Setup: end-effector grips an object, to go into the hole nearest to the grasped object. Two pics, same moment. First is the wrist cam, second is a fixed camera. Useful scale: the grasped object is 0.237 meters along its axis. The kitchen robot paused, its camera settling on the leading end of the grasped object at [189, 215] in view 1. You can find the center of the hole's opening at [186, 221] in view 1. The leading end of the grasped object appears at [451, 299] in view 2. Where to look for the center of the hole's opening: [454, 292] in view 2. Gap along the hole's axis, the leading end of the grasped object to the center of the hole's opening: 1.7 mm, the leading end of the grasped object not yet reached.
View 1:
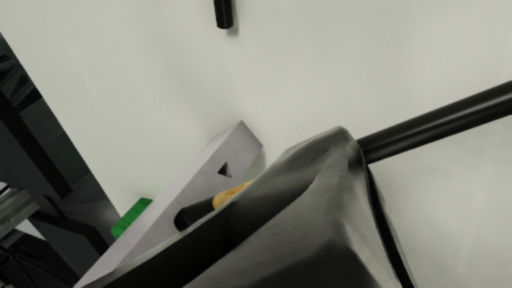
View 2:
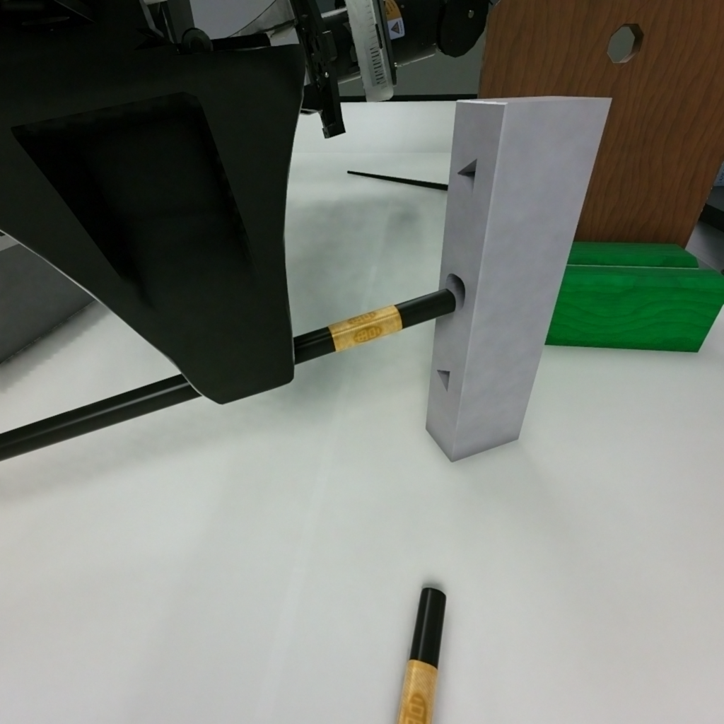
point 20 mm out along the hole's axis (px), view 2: [393, 304]
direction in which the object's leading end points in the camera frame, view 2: [0.94, -0.32, 0.15]
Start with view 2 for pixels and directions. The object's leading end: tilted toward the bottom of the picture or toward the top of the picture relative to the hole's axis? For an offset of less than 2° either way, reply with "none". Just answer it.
up
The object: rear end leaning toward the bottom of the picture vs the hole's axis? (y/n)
yes
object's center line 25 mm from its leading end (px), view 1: [235, 198]
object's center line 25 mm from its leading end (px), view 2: [371, 325]
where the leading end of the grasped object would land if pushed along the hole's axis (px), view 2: [456, 298]
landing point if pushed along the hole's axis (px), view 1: [186, 216]
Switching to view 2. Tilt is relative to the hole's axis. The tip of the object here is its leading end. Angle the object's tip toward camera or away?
away
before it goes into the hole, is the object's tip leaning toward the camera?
yes
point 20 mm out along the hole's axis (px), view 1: [216, 212]
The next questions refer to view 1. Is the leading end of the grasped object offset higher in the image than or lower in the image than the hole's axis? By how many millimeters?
2 mm higher
